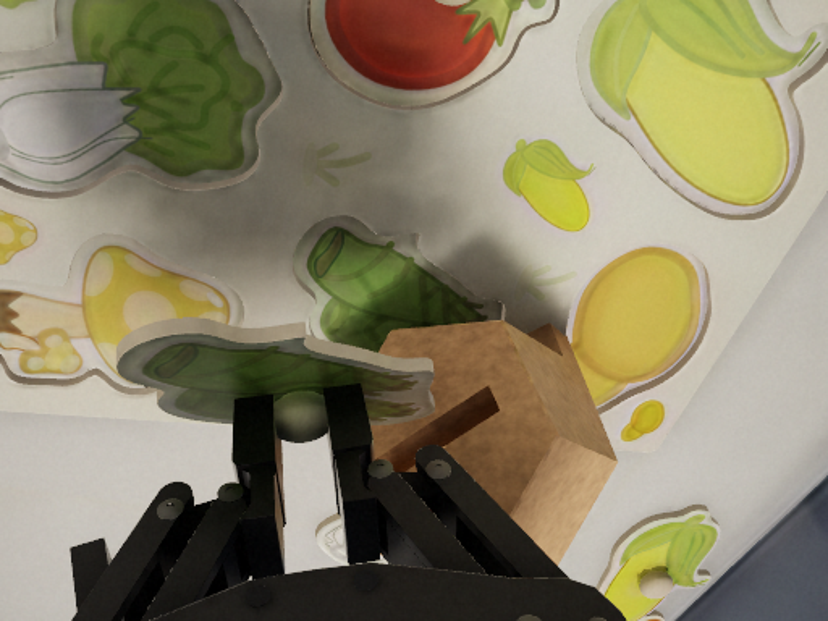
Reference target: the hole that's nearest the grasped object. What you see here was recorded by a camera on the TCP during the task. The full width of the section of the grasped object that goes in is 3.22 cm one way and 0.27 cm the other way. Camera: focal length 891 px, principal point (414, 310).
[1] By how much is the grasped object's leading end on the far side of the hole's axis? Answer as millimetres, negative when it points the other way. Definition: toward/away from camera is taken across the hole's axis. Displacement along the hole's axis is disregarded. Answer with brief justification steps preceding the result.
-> Leading end at (420, 412), hole at (433, 436)
Gap along the axis ≈ 11.4 mm
Pushed straight in, it lands at (446, 422)
Its miss has a component of 7.2 px to the near side
Scale that way ≈ 3.47 px/mm
Offset = 7.2 / 3.47 = 2.1 mm
=> -2.1
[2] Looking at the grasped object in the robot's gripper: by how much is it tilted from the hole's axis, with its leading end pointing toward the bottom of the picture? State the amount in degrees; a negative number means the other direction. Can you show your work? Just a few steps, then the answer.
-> Leading end at (420, 412)
50 mm back along its center line: (269, 375)
If it were straight, that would be at (274, 357)
The difference has a component of 17.9 px toward the bottom of the picture
At about 5.42 px/mm, that's 17.9 / 5.42 = 3.3 mm
Its tail end leans asin(3.3 / 50) = 4° that way, so its leading end points toward the top of the picture
=> -4
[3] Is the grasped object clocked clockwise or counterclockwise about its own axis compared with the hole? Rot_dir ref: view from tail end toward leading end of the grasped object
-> Clockwise
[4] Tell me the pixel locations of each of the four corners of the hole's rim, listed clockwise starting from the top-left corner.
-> (371, 461), (488, 384), (500, 410), (380, 487)
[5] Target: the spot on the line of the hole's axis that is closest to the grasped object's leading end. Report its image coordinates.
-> (407, 427)
